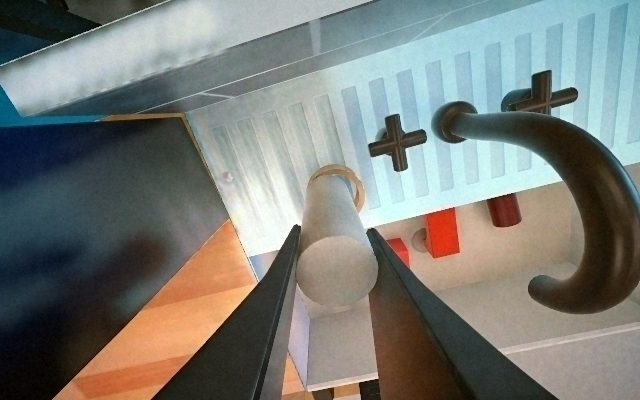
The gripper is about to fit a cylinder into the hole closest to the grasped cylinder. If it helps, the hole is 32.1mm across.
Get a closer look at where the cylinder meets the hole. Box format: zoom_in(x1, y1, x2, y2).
zoom_in(260, 150, 420, 310)
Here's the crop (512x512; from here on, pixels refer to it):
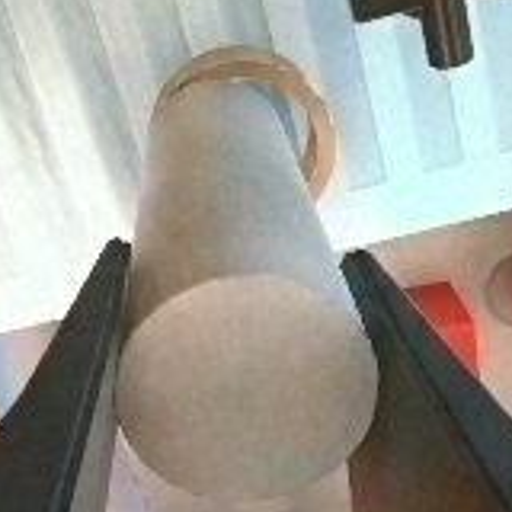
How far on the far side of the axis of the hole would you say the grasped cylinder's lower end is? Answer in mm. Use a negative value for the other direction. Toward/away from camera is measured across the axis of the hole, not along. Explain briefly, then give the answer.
Leading end at x=215, y=146, hole at x=241, y=153
Gap along the axis ≈ 0.3 mm
Pushed straight in, it lands at x=215, y=146
Its miss has a component of 10.1 px nearer to the camera
Scale that way ≈ 4.44 px/mm
Offset = 10.1 / 4.44 = 2.3 mm
Final answer: -2.3
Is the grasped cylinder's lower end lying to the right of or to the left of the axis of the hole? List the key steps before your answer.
Leading end at x=215, y=146, hole at x=241, y=153
Gap along the axis ≈ 0.3 mm
Pushed straight in, it lands at x=215, y=146
Its miss has a component of 25.1 px to the left
Scale that way ≈ 4.71 px/mm
Offset = 25.1 / 4.71 = 5.3 mm
Final answer: left
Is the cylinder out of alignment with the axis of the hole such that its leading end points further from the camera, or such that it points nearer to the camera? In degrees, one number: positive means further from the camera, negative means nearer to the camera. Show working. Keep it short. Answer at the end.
If it were straight, the cylinder would be seen about 19° from end-on
It's seen about 18° from end-on
Its back end leans 19 - 18 = 1° nearer to the camera, so its leading end points further from the camera
Final answer: 1
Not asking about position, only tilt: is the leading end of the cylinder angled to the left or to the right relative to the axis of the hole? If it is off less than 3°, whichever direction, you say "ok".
ok
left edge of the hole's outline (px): x=165, y=162
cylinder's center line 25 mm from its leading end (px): x=220, y=188
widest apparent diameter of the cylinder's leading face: 138 px
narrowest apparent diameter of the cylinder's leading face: 131 px
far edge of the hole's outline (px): x=249, y=222
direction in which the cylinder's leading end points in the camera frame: [-0.01, -0.32, 0.95]
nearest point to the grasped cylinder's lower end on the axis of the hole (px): x=241, y=153
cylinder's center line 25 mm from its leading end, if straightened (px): x=218, y=190
